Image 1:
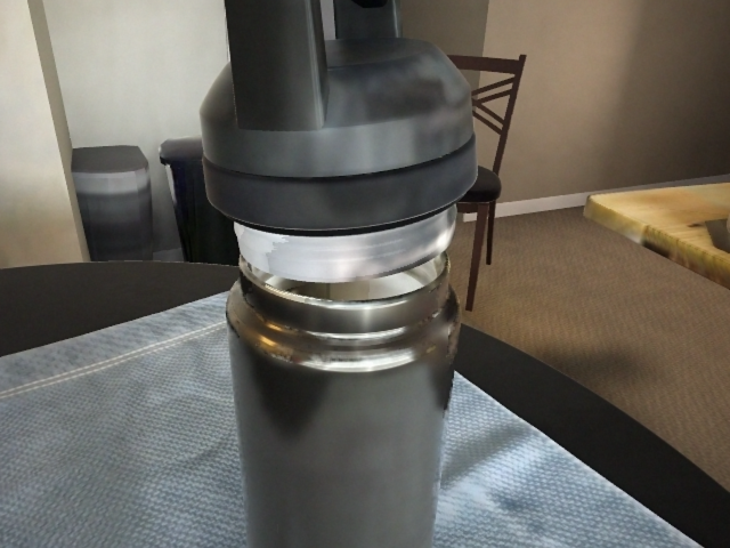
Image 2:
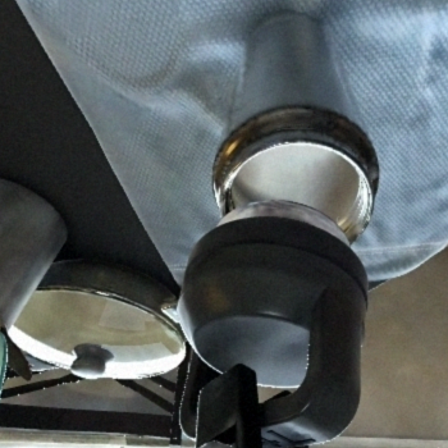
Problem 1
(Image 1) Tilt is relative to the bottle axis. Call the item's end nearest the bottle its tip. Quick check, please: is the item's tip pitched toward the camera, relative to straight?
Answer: No

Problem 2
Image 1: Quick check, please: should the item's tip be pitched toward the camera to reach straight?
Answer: Yes

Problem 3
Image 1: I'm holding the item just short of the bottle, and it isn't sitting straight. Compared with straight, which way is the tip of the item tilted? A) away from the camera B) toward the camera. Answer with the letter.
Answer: A

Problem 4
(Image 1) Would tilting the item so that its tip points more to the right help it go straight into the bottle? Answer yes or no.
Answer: no

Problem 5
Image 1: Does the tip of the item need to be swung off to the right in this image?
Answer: No.

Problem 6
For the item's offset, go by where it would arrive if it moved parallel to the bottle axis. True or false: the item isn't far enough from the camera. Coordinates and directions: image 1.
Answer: True

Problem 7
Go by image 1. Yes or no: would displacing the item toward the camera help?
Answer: No

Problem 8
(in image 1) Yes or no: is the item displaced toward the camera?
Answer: Yes
